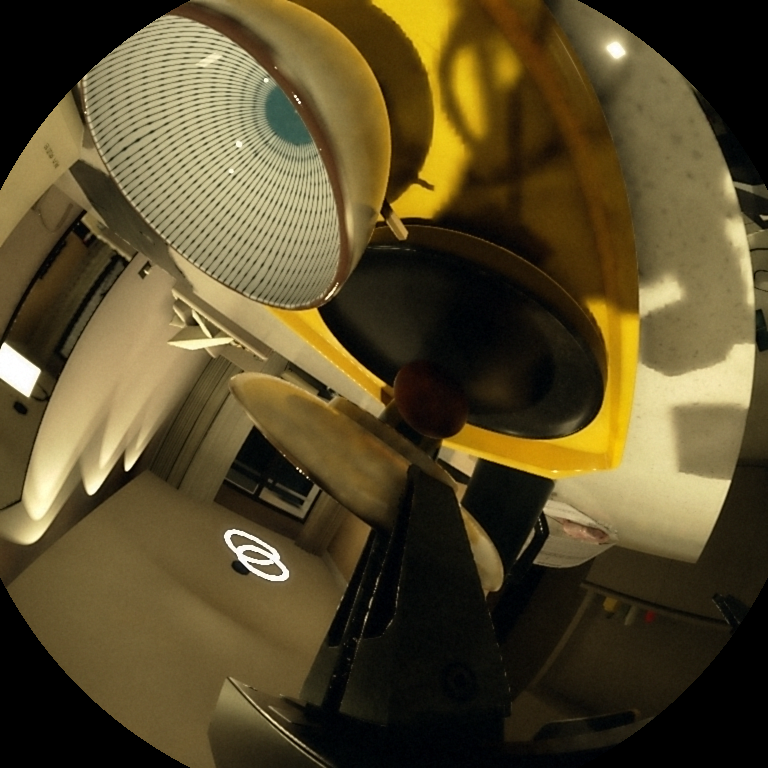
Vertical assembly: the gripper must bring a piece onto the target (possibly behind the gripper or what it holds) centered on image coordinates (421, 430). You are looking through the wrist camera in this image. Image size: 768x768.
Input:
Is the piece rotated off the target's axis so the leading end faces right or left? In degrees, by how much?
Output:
Right, 10°

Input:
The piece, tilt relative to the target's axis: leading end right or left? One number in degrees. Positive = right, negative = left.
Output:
10

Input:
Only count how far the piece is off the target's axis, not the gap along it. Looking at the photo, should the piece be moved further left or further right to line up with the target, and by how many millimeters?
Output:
Further right, 9.0 mm

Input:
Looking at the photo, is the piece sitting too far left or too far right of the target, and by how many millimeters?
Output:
Too far left, 9.0 mm

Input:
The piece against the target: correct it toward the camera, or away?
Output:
away

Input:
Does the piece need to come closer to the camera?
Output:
No.
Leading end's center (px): (396, 445)
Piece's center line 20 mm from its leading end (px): (375, 472)
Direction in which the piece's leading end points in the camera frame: [0.61, -0.75, 0.25]
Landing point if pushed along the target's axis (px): (410, 419)
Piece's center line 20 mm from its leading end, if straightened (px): (380, 476)
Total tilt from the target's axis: 10°
